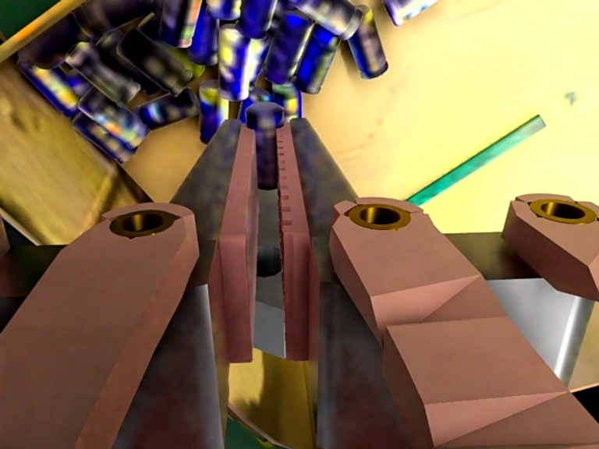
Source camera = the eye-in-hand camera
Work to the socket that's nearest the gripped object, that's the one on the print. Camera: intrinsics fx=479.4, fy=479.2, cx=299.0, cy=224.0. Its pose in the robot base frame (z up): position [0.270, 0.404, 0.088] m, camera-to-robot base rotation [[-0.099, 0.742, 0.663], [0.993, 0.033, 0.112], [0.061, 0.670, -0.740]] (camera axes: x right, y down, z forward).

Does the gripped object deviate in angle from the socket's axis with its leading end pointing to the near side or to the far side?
Near side

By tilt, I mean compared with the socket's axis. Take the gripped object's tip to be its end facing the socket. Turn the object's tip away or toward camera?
away

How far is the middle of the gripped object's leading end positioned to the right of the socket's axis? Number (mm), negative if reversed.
+1.9

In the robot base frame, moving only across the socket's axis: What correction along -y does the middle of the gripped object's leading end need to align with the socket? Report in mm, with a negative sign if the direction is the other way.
+2.0

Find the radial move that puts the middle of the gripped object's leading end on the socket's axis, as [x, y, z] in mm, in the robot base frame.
[0.2, -2.0, -1.5]

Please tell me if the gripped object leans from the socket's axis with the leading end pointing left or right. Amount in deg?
Right, 1 degree

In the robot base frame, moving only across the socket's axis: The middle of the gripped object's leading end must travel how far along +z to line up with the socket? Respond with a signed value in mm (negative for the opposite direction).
-1.5

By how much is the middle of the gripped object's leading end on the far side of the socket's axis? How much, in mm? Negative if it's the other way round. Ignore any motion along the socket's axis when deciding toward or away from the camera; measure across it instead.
-1.6

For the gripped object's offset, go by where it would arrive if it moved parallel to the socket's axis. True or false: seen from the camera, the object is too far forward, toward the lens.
True

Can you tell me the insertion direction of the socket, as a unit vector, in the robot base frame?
[1.00, 0.09, 0.00]

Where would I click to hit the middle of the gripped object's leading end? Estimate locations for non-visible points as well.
(268,183)

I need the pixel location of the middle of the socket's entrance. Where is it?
(264,260)

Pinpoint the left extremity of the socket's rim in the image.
(241,261)

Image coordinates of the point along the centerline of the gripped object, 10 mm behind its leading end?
(266,143)

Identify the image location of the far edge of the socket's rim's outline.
(263,244)

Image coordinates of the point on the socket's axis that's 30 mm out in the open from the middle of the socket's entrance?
(259,170)

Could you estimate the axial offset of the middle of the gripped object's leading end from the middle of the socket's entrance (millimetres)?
27.3 mm

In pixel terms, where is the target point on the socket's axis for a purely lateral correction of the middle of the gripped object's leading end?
(259,180)

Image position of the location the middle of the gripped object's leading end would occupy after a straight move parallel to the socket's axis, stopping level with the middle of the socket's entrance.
(271,264)
